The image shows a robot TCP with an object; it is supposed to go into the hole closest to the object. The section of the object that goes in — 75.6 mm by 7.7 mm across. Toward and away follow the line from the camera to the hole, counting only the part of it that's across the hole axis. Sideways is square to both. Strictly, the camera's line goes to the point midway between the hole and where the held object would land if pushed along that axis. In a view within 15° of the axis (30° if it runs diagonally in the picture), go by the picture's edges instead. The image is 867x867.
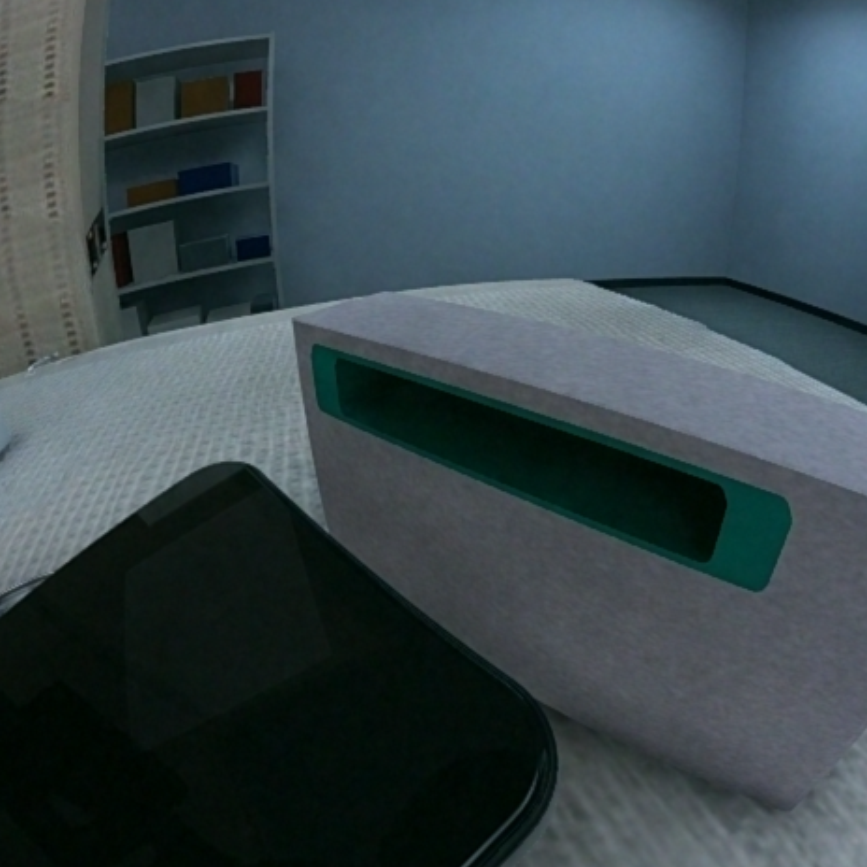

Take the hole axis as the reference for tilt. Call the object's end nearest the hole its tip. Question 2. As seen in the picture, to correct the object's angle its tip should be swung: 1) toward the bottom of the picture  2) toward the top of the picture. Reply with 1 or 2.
1

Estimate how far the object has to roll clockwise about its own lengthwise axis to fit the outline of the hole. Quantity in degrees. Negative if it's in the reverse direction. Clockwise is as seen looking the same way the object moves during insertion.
1

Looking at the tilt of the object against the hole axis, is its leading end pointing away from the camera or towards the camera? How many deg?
12° towards

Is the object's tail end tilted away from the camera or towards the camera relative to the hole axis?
Away

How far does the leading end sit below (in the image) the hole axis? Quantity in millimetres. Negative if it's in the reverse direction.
4

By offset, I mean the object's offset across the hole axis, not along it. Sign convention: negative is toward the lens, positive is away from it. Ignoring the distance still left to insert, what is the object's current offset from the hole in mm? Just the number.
-3

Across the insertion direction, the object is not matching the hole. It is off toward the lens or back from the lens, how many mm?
Toward the lens, 3 mm.

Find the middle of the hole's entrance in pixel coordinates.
(485, 441)

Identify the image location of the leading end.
(355, 562)

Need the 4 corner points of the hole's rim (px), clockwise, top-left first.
(333, 355), (732, 489), (709, 566), (340, 414)

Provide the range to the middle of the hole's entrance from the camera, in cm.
8.9 cm

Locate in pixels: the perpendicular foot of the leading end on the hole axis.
(329, 540)

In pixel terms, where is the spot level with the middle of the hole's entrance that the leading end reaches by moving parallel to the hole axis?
(508, 456)
